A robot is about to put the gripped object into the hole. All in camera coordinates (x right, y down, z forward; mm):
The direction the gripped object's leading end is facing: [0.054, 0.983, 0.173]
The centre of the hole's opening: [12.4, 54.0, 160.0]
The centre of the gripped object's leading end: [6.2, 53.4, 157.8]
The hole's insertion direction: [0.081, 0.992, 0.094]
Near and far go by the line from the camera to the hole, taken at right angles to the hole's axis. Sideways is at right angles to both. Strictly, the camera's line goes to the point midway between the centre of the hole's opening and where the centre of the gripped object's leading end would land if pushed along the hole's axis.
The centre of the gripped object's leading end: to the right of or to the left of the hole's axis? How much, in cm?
left, 0.61 cm
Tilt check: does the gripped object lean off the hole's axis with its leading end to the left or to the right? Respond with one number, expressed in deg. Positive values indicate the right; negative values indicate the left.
-2
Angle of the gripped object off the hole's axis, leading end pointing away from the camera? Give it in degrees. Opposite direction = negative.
5
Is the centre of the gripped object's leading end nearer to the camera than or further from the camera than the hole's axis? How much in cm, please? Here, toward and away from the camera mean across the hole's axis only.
nearer, 0.23 cm
